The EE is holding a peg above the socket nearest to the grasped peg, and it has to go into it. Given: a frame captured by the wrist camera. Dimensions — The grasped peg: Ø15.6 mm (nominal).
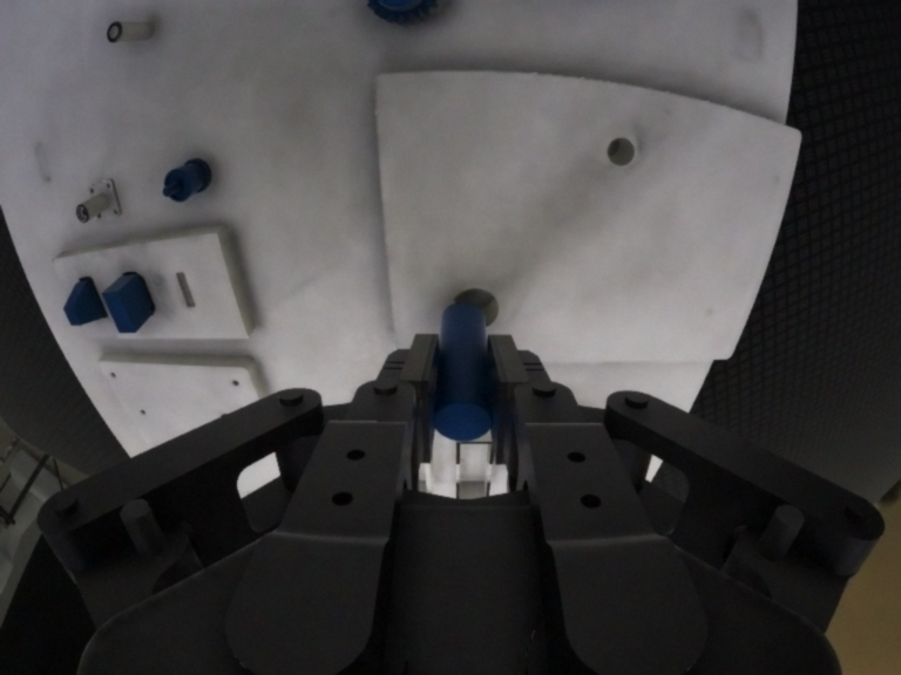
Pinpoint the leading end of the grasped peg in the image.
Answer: (463, 320)
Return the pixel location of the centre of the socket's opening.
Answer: (474, 309)
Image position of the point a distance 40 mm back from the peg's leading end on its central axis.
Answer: (463, 399)
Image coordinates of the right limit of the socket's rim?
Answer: (498, 309)
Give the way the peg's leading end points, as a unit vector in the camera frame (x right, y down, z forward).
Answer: [0.03, -0.58, 0.82]
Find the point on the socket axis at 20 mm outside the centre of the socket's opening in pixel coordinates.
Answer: (476, 343)
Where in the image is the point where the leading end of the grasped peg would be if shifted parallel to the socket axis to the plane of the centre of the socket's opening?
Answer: (463, 313)
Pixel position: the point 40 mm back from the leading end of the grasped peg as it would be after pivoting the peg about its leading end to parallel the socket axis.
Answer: (464, 401)
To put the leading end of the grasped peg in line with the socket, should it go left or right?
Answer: right
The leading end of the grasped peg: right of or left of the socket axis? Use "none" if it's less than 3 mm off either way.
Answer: left
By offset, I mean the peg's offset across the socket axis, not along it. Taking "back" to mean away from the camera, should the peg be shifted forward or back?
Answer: forward
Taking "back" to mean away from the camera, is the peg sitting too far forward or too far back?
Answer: too far back
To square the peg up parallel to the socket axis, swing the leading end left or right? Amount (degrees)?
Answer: 0°
